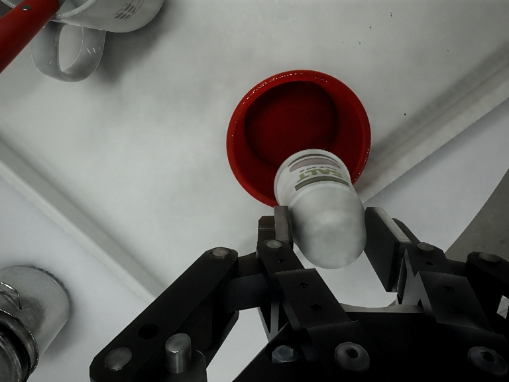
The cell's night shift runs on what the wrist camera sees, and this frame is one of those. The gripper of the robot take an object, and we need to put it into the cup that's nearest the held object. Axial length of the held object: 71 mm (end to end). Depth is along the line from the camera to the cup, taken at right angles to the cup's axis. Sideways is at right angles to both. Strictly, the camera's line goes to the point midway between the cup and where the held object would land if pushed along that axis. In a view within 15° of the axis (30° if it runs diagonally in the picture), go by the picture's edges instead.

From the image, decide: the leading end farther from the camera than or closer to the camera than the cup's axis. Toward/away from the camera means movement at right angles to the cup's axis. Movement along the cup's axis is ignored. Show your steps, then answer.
Leading end at (311, 185), cup at (297, 145)
Gap along the axis ≈ 19.9 mm
Pushed straight in, it lands at (307, 175)
Its miss has a component of 31.8 px farther from the camera
Scale that way ≈ 1.49 px/mm
Offset = 31.8 / 1.49 = 21.3 mm
Answer: farther
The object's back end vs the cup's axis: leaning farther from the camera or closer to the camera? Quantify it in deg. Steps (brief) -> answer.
Leading end at (311, 185)
50 mm back along its center line: (325, 222)
If it were straight, that would be at (325, 221)
The difference has a component of 1.3 px farther from the camera
At about 1.93 px/mm, that's 1.3 / 1.93 = 0.7 mm
Its back end leans asin(0.7 / 50) = 1° that way, so its leading end points closer to the camera
Answer: 1° farther
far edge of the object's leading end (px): (323, 217)
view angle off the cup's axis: 14°
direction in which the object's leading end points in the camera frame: [0.02, -0.36, 0.93]
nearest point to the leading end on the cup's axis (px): (300, 153)
